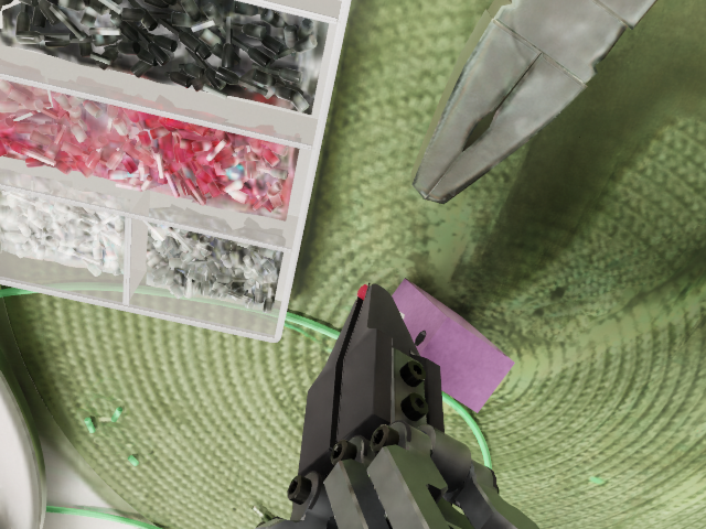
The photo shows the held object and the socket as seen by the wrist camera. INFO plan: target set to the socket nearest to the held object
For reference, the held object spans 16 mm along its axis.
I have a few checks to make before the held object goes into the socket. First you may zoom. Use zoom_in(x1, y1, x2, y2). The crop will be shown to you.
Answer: zoom_in(350, 260, 480, 390)
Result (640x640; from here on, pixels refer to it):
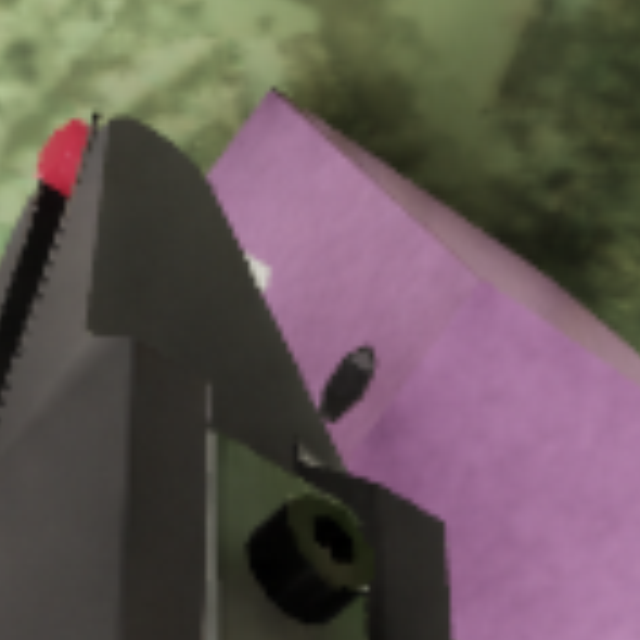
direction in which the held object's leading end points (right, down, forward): [0.78, 0.55, 0.29]
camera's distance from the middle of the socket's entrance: 20.6 cm
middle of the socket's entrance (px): [347, 383]
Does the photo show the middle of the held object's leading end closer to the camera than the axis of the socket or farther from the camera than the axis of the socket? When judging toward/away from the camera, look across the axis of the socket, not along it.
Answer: closer
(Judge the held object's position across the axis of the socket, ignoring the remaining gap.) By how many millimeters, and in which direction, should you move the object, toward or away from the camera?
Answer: 4 mm away from the camera
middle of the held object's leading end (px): [258, 288]
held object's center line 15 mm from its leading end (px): [60, 152]
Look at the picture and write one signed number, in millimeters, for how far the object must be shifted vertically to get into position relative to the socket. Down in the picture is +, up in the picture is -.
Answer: +2 mm
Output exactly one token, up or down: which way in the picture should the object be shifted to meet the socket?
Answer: down
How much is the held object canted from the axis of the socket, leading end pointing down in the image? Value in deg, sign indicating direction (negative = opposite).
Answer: +1
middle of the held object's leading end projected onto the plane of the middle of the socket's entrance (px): [389, 375]
